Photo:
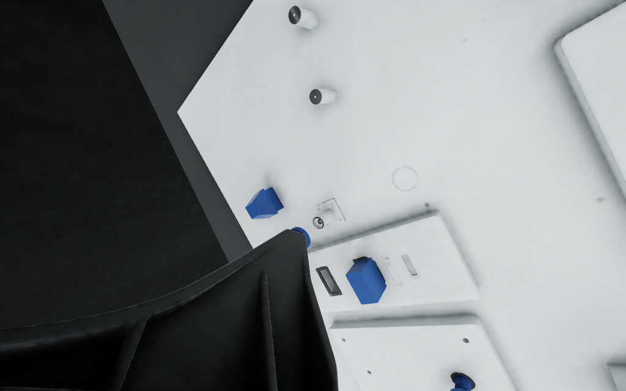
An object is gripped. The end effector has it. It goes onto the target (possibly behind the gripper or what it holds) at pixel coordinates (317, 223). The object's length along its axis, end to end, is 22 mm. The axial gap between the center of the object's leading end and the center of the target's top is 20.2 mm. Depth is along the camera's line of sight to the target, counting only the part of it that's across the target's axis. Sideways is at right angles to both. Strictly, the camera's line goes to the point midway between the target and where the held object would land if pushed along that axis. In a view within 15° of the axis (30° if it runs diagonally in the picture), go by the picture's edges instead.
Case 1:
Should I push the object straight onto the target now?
Yes. It's lined up and straight, so guide it straight on.

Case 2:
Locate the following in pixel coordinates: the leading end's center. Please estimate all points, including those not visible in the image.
(300, 237)

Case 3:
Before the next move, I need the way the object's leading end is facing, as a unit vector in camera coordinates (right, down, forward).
[0.52, -0.33, 0.79]

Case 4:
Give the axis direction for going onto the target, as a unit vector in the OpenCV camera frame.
[0.54, -0.33, 0.78]

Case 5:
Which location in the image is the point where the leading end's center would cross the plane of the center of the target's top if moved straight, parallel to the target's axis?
(318, 223)
